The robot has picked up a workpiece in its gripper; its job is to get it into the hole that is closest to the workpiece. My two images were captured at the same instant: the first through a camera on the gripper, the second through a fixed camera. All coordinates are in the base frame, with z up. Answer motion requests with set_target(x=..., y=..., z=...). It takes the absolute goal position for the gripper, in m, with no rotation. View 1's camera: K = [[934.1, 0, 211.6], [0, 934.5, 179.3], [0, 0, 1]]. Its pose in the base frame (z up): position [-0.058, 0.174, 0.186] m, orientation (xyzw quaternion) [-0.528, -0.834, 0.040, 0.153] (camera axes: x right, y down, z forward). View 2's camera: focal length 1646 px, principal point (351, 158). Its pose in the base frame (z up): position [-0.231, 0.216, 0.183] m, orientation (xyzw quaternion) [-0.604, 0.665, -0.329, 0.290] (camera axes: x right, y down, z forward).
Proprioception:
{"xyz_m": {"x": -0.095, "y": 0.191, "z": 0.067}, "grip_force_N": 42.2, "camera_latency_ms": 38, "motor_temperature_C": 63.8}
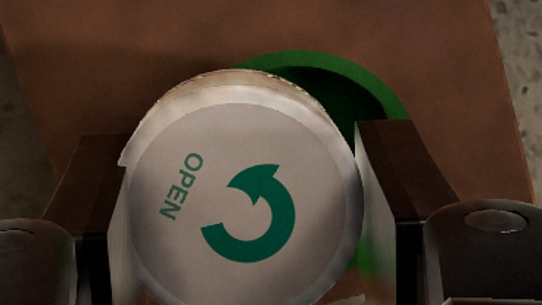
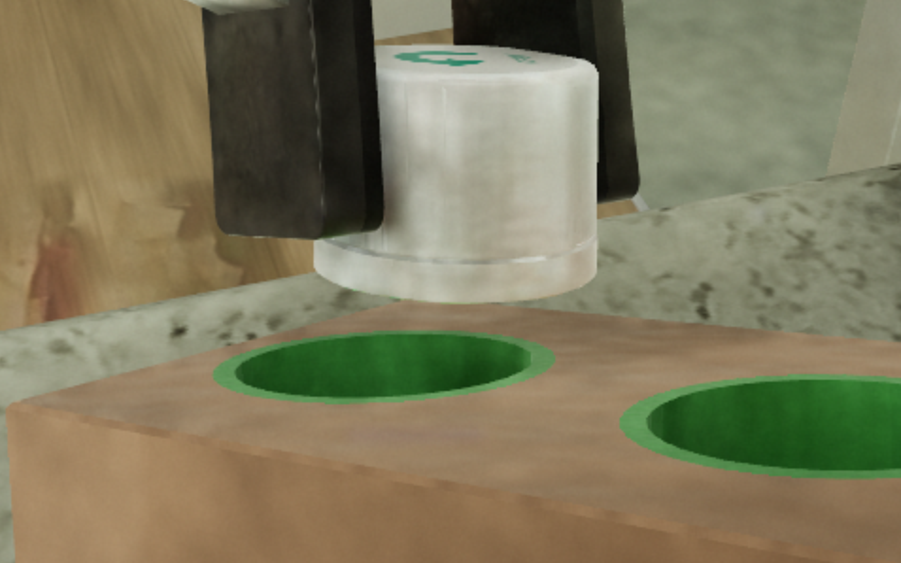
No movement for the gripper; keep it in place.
set_target(x=-0.095, y=0.191, z=0.067)
